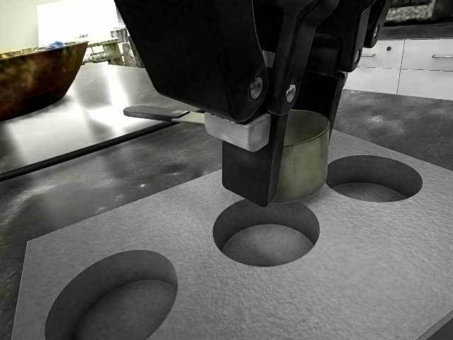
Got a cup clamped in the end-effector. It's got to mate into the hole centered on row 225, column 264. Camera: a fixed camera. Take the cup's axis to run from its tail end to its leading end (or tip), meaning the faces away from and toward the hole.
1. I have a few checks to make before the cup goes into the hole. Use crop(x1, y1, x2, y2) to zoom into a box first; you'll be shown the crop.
crop(160, 120, 360, 320)
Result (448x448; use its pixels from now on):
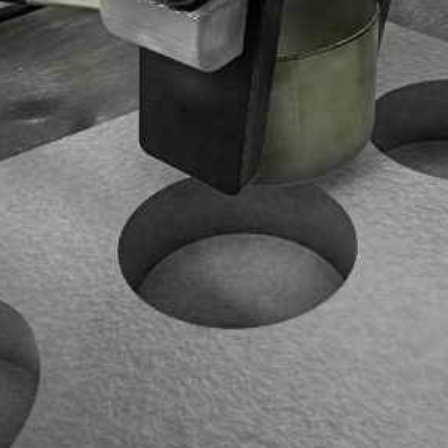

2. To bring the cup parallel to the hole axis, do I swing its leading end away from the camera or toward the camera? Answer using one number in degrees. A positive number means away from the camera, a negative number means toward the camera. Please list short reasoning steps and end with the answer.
Leading end at (271, 139)
10 mm back along its center line: (268, 97)
If it were straight, that would be at (269, 97)
The difference has a component of 0.1 px away from the camera
At about 2.42 px/mm, that's 0.1 / 2.42 = 0.0 mm
Its tail end leans asin(0.0 / 10) = 0° that way
So: 0

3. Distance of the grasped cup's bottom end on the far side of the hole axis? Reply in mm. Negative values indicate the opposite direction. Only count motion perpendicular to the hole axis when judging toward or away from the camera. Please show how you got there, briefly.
Leading end at (271, 139), hole at (234, 236)
Gap along the axis ≈ 4.2 mm
Pushed straight in, it lands at (272, 156)
Its miss has a component of 77.4 px away from the camera
Scale that way ≈ 3.13 px/mm
Offset = 77.4 / 3.13 = 24.7 mm
So: 24.7

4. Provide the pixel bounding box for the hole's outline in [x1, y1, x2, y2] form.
[118, 169, 357, 328]

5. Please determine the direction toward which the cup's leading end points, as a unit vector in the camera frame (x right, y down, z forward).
[0.15, 0.87, 0.48]

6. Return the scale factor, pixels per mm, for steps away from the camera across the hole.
3.7
